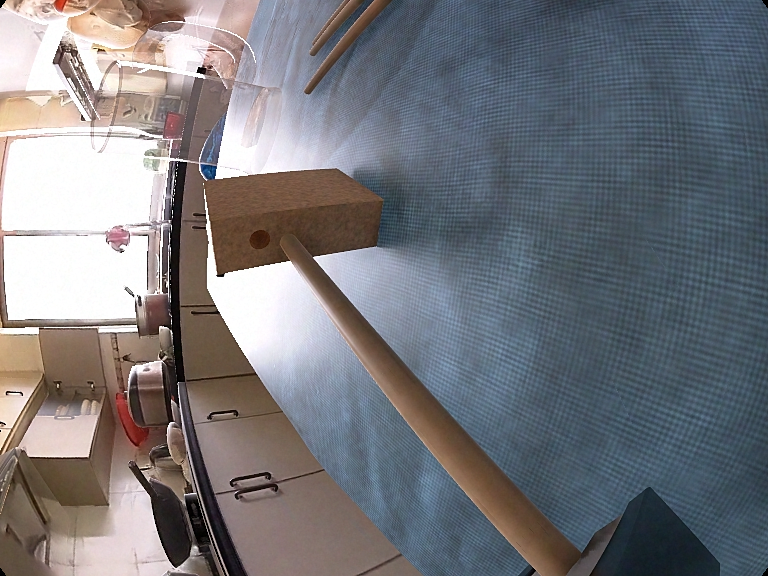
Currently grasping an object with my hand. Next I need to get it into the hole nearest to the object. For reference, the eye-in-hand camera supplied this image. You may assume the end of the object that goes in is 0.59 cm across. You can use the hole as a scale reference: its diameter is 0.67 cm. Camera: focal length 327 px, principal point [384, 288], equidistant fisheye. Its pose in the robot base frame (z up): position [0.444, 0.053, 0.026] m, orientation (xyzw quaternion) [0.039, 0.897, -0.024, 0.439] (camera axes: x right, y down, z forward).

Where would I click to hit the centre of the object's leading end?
[287, 240]

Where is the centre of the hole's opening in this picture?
[259, 239]

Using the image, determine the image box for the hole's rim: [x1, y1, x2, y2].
[249, 229, 270, 249]

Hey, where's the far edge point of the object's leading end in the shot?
[290, 247]

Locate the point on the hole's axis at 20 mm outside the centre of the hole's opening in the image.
[276, 273]

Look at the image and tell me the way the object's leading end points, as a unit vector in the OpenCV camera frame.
[-0.55, -0.55, 0.63]

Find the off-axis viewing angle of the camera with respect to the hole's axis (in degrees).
29

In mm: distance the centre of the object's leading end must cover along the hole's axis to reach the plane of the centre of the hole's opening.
6.6 mm

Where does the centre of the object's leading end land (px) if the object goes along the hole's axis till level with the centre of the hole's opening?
[281, 231]

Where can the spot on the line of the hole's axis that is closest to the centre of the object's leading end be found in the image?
[264, 249]

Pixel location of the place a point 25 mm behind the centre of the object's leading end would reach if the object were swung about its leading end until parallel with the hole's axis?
[317, 287]

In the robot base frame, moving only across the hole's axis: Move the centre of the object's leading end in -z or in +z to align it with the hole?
+z

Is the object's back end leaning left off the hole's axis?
no

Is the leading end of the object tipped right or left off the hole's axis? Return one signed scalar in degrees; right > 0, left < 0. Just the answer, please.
-2

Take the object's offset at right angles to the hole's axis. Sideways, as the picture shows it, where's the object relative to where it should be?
Too far right

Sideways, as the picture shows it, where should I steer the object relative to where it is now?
Further left

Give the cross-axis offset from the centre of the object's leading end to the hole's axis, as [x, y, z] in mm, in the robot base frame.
[2.1, 2.7, 6.4]

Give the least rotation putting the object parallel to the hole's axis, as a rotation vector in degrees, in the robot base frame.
[2, 2, 0]

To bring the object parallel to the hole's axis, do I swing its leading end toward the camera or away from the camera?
away
